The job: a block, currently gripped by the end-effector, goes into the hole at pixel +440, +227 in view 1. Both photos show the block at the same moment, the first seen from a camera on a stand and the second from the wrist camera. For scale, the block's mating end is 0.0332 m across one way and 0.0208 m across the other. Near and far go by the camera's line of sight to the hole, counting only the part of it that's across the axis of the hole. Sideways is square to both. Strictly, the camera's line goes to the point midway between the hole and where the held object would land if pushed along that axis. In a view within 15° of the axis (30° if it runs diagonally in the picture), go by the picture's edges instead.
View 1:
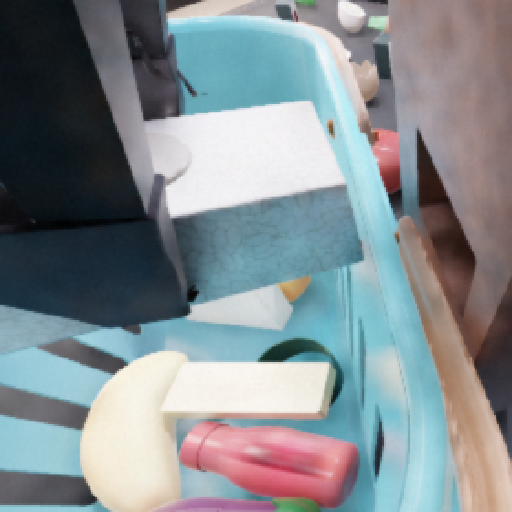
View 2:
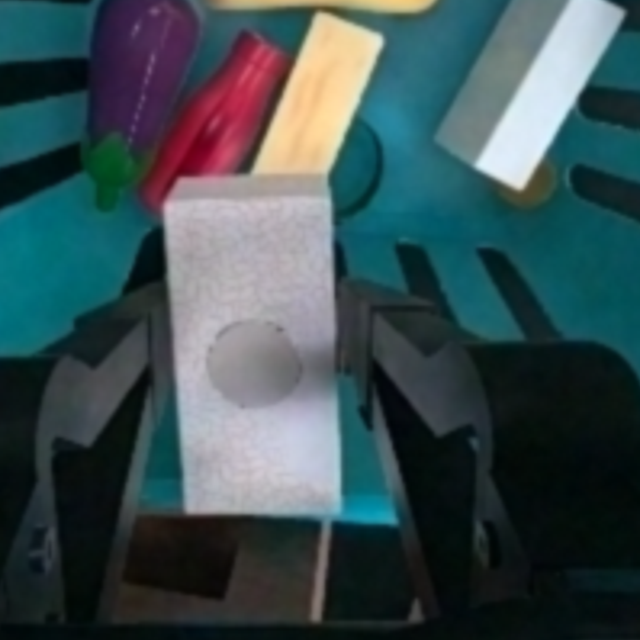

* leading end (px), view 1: [338, 182]
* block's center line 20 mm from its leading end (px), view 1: [246, 199]
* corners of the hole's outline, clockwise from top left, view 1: [416, 123], [477, 261], [462, 320], [417, 206]
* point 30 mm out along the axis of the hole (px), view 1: [290, 260]
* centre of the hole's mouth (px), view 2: [161, 551]
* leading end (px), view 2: [263, 483]
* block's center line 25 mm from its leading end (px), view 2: [258, 379]
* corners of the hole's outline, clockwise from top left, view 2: [108, 509], [243, 530], [223, 601], [71, 573]
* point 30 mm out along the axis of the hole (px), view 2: [162, 427]
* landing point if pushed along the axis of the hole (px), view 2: [261, 554]
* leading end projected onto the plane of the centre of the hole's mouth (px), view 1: [410, 169]
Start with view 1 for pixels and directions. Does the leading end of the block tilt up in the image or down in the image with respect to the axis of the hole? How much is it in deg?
1 degree up
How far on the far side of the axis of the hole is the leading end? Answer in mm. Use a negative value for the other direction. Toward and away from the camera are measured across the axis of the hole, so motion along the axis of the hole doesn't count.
19
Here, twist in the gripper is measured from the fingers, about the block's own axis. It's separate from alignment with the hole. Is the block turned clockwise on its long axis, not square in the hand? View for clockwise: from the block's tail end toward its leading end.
yes
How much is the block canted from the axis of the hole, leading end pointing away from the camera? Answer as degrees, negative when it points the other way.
4
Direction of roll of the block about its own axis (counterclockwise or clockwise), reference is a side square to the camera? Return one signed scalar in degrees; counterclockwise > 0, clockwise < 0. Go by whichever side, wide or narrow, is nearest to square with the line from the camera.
-33
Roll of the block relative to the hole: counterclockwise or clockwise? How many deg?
7 degrees counterclockwise
